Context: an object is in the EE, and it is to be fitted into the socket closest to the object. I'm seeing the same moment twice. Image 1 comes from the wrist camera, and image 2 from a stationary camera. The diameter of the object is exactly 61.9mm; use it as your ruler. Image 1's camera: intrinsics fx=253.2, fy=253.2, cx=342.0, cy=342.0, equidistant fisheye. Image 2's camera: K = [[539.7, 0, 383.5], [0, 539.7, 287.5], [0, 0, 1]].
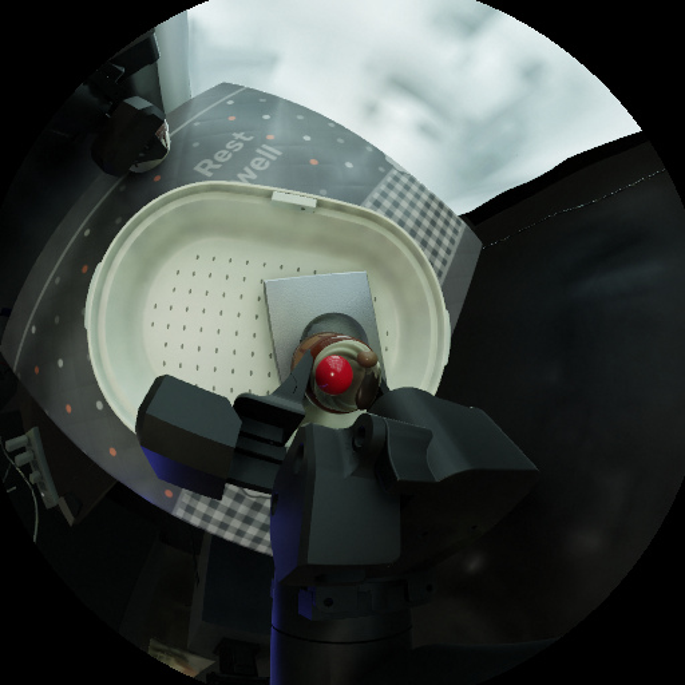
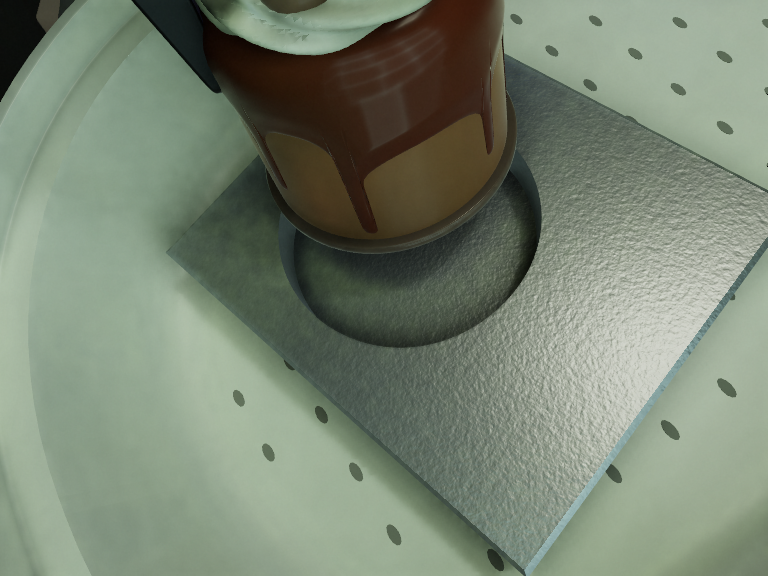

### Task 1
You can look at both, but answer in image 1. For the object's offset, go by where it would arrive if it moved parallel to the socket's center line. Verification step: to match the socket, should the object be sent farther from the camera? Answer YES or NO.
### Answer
YES

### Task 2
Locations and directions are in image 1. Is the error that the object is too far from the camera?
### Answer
No

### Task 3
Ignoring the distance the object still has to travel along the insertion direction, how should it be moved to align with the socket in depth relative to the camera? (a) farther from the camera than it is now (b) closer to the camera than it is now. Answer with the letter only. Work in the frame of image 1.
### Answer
a

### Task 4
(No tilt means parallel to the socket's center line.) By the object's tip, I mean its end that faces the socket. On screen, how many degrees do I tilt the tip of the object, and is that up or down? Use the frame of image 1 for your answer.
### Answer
5°, down

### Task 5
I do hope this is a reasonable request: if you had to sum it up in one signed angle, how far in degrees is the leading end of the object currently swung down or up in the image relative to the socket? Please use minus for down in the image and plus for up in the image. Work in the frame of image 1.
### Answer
+5°

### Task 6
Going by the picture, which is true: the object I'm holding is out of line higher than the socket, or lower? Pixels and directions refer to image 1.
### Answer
lower

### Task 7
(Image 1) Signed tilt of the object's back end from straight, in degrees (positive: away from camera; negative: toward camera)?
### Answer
-2°
